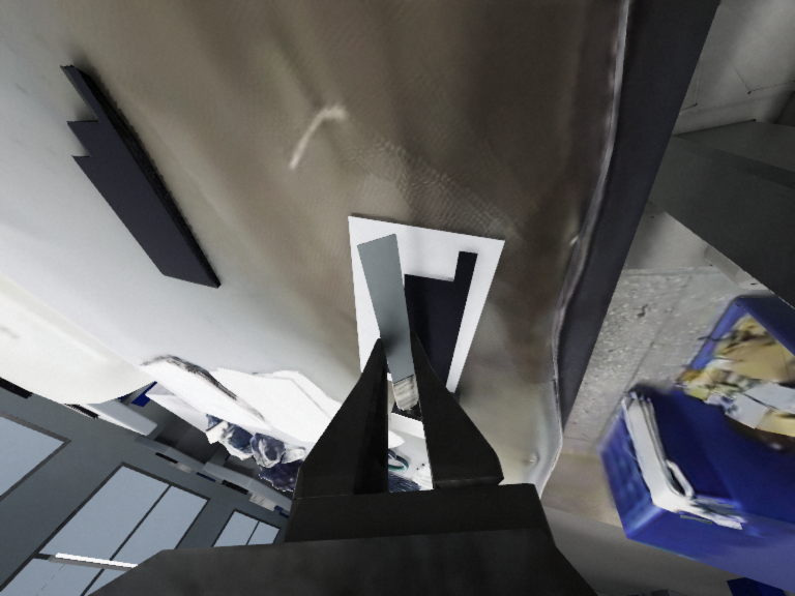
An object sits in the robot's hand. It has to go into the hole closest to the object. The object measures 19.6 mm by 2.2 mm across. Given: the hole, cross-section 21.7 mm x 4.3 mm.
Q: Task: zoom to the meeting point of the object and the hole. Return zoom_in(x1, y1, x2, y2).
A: zoom_in(340, 330, 450, 440)
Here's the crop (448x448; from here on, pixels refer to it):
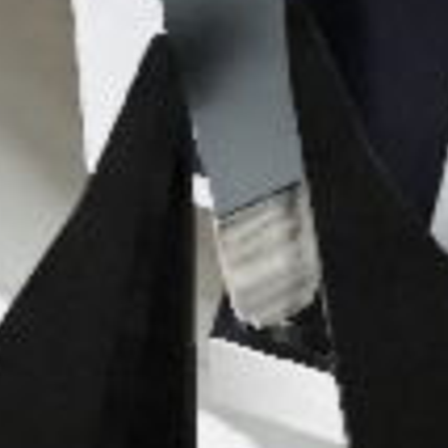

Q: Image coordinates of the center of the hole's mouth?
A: (292, 334)

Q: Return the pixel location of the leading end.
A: (284, 313)

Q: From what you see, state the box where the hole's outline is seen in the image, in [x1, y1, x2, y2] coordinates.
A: [242, 312, 344, 358]

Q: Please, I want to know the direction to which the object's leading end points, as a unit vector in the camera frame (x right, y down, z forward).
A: [0.12, 0.75, 0.65]

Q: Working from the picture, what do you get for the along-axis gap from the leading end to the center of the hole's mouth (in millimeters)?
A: 9

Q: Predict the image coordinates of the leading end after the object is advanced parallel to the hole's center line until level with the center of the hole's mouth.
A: (283, 333)

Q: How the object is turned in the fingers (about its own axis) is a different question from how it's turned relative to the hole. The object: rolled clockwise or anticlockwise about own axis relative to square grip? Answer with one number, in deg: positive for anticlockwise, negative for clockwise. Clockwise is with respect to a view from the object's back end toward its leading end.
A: 21

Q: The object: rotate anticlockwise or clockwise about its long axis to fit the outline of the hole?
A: clockwise

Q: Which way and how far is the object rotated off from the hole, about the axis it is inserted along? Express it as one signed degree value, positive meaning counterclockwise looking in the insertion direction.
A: +40°

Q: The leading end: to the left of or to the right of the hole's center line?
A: left

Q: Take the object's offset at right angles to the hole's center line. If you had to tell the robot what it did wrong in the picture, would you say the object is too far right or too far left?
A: I'd say it's too far left.

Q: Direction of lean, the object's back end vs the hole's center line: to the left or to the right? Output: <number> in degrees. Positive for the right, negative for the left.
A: -7

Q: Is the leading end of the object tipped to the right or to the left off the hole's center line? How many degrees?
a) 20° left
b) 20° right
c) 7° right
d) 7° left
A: c

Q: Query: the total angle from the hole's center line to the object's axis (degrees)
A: 7
